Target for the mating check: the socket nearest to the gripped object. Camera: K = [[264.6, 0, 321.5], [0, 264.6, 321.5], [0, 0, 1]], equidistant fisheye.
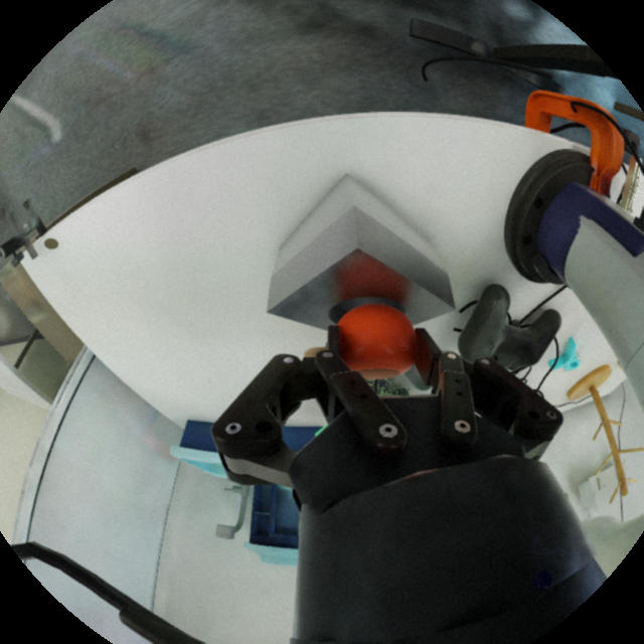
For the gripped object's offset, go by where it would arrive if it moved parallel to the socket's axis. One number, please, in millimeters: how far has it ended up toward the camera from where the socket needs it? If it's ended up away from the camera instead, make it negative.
+4.0 mm
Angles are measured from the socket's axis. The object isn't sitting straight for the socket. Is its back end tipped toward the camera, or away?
Toward
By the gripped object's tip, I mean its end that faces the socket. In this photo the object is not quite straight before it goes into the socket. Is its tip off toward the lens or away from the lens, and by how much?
Away from the lens, 1.6°
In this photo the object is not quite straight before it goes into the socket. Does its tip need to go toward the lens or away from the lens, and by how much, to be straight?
Toward the lens, 1.6°
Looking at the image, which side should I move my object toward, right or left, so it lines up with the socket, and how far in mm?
Left, 4.6 mm
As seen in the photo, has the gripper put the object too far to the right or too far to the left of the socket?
It has put it too far to the right.
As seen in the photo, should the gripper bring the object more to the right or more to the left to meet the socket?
It should bring it more to the left.
